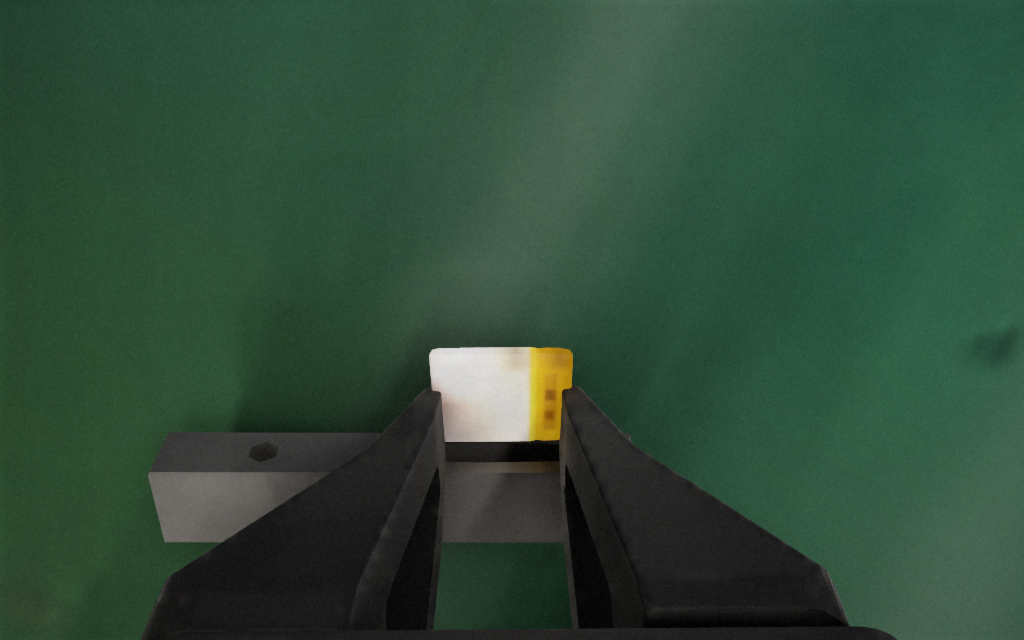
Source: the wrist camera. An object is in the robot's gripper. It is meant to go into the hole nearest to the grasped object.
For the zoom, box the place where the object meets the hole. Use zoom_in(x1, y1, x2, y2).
zoom_in(340, 280, 590, 530)
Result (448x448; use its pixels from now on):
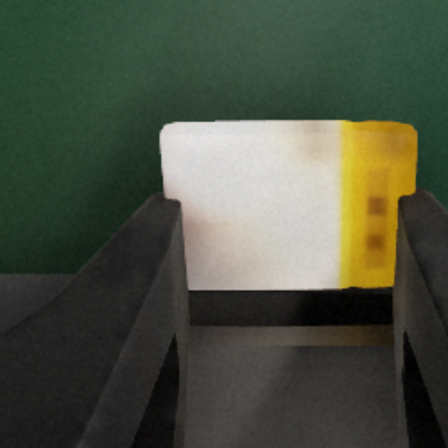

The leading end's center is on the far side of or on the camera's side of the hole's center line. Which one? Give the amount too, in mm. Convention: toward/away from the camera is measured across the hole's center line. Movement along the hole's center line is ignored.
Far side, 0.3 mm

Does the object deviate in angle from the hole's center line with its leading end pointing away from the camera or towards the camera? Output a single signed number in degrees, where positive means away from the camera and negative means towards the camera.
10.4

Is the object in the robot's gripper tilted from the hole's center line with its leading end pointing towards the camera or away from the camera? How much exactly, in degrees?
Away, 10.4°
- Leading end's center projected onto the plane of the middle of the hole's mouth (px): (291, 307)
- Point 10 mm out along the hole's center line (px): (287, 229)
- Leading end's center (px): (291, 284)
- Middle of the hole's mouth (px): (286, 309)
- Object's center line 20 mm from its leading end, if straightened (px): (292, 117)
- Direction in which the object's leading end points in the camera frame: [0.01, 0.75, 0.67]
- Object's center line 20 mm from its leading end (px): (288, 141)
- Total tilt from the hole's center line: 10.5°
